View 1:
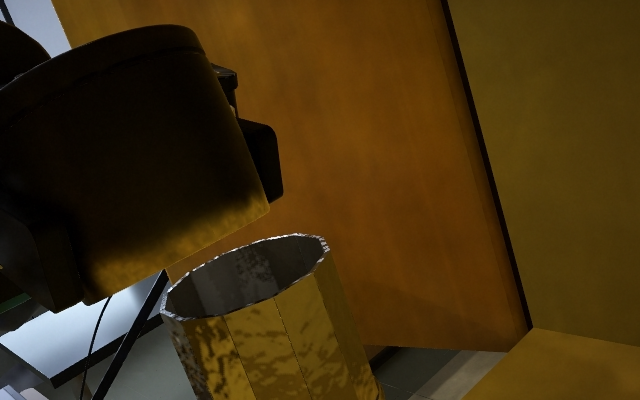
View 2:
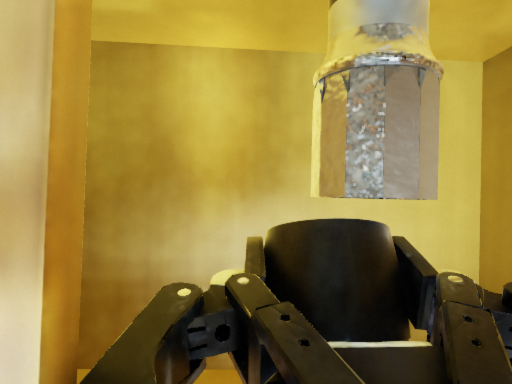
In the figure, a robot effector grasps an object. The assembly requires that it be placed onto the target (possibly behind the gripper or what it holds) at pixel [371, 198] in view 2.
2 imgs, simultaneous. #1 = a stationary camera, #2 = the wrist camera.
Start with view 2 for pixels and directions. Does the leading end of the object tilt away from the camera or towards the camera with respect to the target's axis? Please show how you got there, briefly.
If it were straight, the object would be seen about 94° from end-on
It's seen about 80° from end-on
Its rear end leans 94 - 80 = 14° towards the camera, so its leading end points away from the camera
Final answer: away
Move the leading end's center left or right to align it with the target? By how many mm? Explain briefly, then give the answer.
Leading end at (326, 230), target at (371, 198)
Gap along the axis ≈ 14.1 mm
Pushed straight on, it lands at (327, 197)
Its miss has a component of 44.7 px left
Scale that way ≈ 2.45 px/mm
Offset = 44.7 / 2.45 = 18.2 mm
Final answer: 18.2 mm right
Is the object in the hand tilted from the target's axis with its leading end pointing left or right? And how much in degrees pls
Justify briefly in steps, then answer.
Leading end at (326, 230)
30 mm back along its center line: (330, 304)
If it were straight, that would be at (324, 301)
The difference has a component of 7.2 px right
At about 2.47 px/mm, that's 7.2 / 2.47 = 2.9 mm
Its rear end leans asin(2.9 / 30) = 6° that way, so its leading end points left
Final answer: 6 deg left
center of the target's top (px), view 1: (244, 272)
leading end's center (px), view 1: (182, 258)
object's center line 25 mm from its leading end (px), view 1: (136, 169)
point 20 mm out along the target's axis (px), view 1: (219, 207)
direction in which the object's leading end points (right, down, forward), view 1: [0.45, 0.89, 0.04]
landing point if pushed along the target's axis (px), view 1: (202, 306)
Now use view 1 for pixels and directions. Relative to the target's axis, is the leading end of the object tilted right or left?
right
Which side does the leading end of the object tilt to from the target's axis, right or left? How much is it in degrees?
5 deg right
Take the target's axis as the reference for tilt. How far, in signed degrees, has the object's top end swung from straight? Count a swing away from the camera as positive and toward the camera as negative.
+14°
